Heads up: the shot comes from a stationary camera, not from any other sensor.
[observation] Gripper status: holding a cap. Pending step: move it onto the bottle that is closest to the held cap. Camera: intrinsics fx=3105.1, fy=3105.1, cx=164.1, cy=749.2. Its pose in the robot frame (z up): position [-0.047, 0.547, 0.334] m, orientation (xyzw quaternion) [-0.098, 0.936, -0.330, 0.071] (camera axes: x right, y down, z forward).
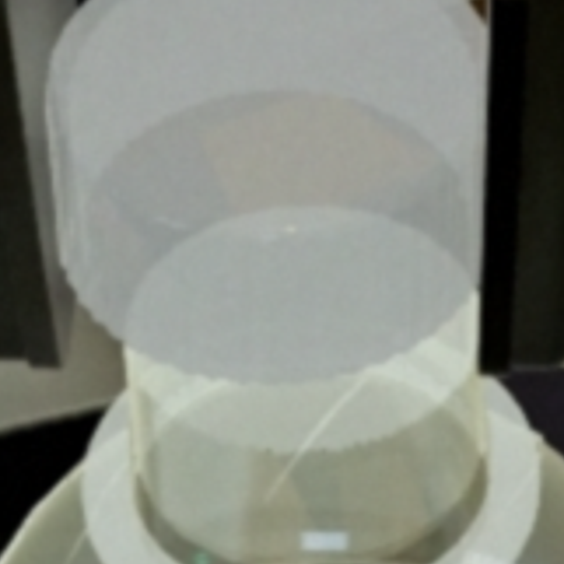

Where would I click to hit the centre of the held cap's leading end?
x=275, y=223

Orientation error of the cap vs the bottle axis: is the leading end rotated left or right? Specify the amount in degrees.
Left, 1°

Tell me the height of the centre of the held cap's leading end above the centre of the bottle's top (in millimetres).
4.6 mm

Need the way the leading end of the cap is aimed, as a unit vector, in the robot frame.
[0.03, -0.06, -1.00]

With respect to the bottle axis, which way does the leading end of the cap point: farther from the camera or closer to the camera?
Farther

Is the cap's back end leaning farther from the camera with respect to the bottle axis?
No

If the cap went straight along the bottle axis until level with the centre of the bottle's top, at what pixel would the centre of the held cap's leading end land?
x=278, y=275

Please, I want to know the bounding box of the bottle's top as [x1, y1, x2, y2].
[123, 204, 484, 452]

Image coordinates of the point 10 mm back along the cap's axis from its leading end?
x=272, y=110

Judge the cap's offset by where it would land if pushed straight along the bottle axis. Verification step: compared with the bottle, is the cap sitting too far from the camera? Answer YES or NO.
YES

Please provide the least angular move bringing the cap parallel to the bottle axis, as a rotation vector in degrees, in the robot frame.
[3, 2, 0]

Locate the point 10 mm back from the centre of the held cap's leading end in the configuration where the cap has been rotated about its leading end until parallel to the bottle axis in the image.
x=269, y=103

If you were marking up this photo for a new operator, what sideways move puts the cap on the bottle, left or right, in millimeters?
Right, 1.5 mm

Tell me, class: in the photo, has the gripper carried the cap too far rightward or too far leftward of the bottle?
It has carried it too far leftward.

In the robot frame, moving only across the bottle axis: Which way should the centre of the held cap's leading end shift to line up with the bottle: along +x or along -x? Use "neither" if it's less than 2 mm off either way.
-x

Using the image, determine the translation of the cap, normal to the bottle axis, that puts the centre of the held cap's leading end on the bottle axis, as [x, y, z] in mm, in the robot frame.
[-2.6, 4.4, 0.0]

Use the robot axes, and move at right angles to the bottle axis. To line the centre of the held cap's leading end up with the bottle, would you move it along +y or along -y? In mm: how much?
+y, 4.4 mm

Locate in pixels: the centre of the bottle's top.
x=303, y=323

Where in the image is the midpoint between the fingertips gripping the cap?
x=281, y=261
